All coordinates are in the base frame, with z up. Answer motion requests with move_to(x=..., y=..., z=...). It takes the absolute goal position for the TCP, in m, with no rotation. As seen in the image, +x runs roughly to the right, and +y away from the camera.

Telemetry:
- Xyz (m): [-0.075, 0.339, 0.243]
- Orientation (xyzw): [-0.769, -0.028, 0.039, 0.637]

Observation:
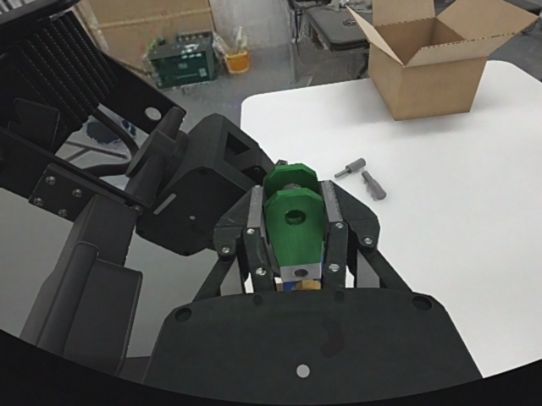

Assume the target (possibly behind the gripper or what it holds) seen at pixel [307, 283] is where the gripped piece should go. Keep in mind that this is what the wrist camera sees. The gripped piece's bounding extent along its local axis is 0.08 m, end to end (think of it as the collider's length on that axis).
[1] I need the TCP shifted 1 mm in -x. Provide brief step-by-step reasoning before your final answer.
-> Now at [-0.075, 0.339, 0.243]
Move by [-0.001, 0.000, 0.000]
x: -0.075 - 0.001 = -0.076
y: 0.339 + 0.000 = 0.339
z: 0.243 + 0.000 = 0.243
Answer: move_to(x=-0.076, y=0.339, z=0.243)
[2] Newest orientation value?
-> [-0.769, -0.028, 0.039, 0.637]
